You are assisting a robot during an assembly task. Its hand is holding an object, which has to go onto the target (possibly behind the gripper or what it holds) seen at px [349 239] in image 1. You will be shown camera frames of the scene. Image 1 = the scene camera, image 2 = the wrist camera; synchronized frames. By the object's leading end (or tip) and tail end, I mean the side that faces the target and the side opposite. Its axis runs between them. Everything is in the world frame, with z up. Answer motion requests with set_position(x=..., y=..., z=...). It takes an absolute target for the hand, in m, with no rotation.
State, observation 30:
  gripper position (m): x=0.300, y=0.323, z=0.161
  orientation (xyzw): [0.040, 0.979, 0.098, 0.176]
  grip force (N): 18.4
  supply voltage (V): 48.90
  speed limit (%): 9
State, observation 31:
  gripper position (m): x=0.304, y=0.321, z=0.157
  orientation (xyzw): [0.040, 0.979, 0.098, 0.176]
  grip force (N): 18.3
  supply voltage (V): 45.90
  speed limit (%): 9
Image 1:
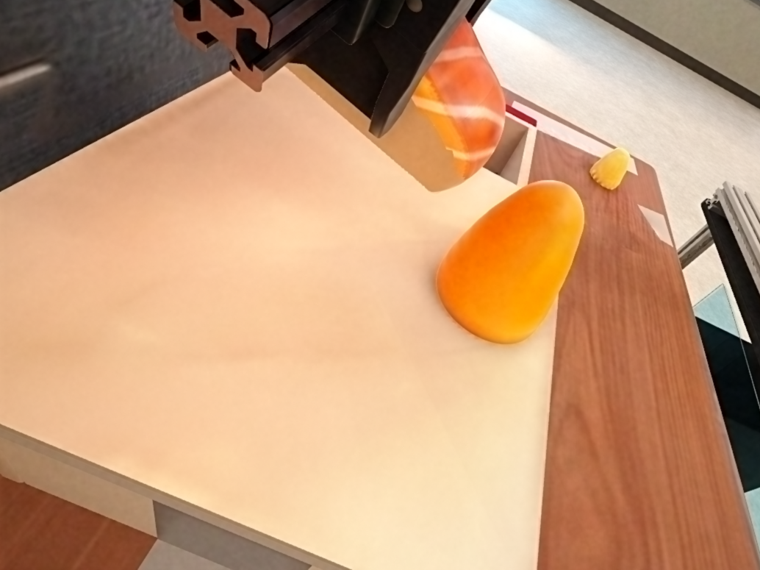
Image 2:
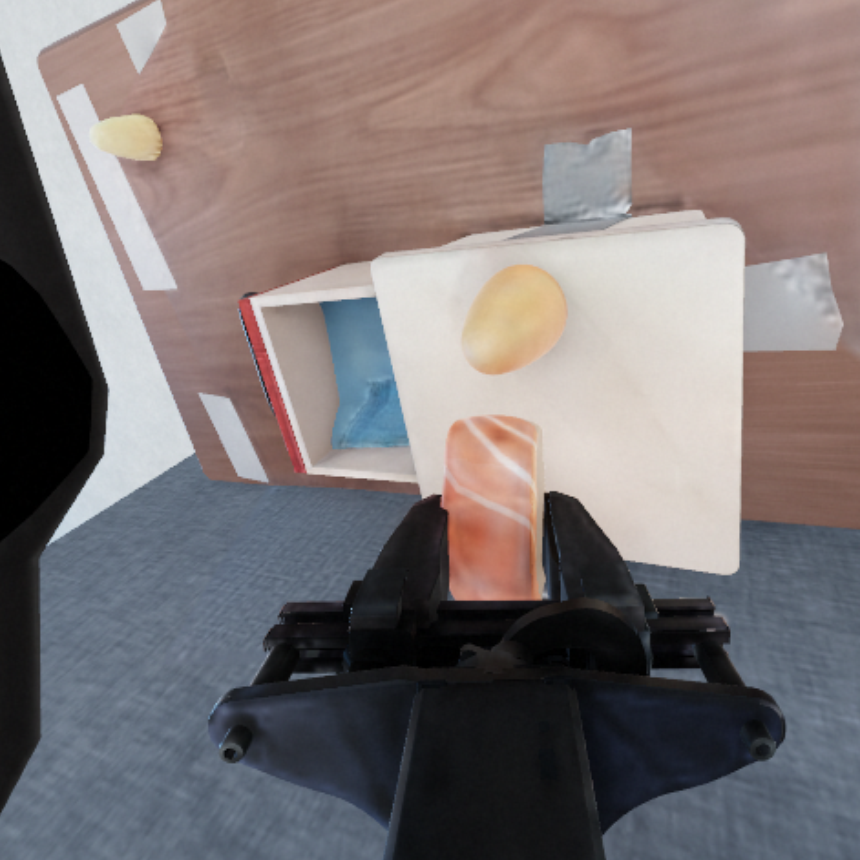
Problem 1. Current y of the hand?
0.321 m
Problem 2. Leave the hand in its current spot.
set_position(x=0.304, y=0.321, z=0.157)
